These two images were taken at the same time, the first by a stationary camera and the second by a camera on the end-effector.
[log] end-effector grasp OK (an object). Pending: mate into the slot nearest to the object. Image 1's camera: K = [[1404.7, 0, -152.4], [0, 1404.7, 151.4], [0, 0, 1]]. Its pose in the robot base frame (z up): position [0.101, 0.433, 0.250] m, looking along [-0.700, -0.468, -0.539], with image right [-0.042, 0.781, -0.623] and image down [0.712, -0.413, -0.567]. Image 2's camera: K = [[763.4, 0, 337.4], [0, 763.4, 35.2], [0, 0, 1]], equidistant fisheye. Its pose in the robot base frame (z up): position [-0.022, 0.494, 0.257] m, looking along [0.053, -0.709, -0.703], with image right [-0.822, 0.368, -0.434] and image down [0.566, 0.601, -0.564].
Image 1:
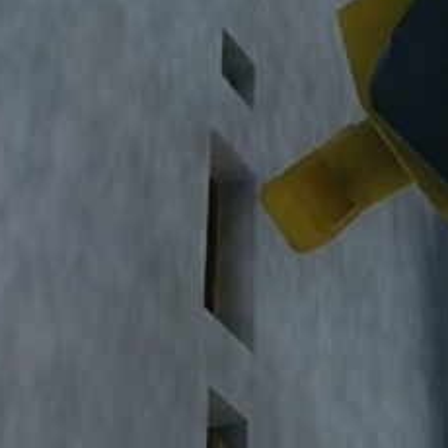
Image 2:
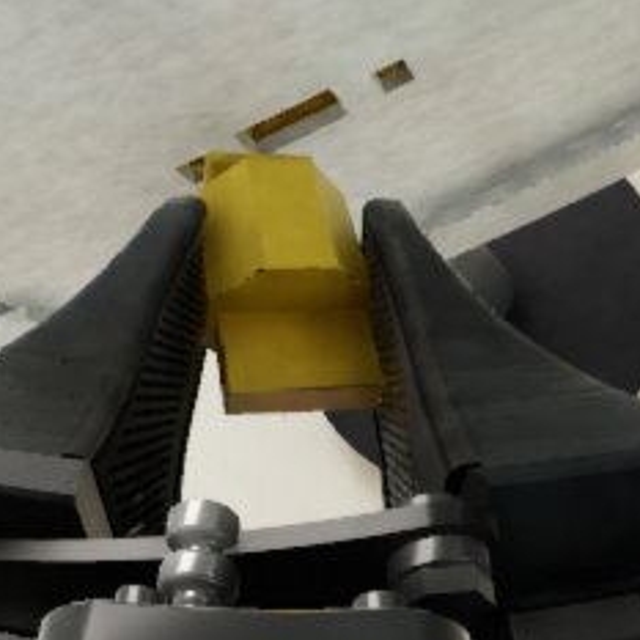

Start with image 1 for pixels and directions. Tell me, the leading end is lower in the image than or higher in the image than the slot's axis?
Higher
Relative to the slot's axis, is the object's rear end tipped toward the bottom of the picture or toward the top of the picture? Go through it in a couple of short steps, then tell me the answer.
Leading end at (310, 196)
10 mm back along its center line: (402, 142)
If it were straight, that would be at (417, 165)
The difference has a component of 25.9 px toward the top of the picture
At about 11.49 px/mm, that's 25.9 / 11.49 = 2.3 mm
Its rear end leans asin(2.3 / 10) = 13° that way, so its leading end points toward the bottom of the picture
Answer: Up
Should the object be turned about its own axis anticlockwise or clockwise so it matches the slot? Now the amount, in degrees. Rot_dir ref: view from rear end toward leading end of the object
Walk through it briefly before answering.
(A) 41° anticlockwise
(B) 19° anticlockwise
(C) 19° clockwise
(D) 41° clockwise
Across its leading end, its midline runs from (288, 165) to (332, 228)
Matched to the slot, that would run from (285, 179) to (335, 214)
So it's rolled about 41° clockwise
Answer: A
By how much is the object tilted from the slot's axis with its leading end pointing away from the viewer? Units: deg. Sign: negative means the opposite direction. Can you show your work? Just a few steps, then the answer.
If it were straight, the object would be seen about 69° from end-on
It's seen about 65° from end-on
Its rear end leans 69 - 65 = 4° toward the viewer, so its leading end points away from the viewer
Answer: 4
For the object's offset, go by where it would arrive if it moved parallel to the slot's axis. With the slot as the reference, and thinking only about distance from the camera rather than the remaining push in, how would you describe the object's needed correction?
Further from the camera
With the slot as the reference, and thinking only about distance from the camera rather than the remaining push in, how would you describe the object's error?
Closer to the camera than the target
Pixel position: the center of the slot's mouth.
(233, 236)
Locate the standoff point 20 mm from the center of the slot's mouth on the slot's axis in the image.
(425, 181)
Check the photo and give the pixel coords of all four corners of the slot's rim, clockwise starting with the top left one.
(214, 131), (256, 177), (253, 347), (207, 303)
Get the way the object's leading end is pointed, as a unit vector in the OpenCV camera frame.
[-0.60, 0.49, 0.63]
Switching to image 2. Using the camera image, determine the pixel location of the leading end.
(257, 165)
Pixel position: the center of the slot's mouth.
(291, 126)
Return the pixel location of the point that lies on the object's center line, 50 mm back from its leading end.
(303, 386)
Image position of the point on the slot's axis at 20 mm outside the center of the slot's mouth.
(308, 206)
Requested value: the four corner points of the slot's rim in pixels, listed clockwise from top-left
(235, 136), (328, 91), (348, 115), (257, 157)
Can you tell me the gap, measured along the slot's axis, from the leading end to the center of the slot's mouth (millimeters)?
12.7 mm
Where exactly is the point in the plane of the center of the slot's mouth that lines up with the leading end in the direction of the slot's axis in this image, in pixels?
(250, 114)
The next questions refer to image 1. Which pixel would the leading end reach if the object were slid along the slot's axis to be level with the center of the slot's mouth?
(188, 232)
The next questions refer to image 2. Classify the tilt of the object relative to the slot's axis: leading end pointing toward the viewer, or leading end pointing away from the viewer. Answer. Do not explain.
Away
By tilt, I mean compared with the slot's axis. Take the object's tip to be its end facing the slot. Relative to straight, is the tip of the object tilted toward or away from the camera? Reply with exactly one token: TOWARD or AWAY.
AWAY
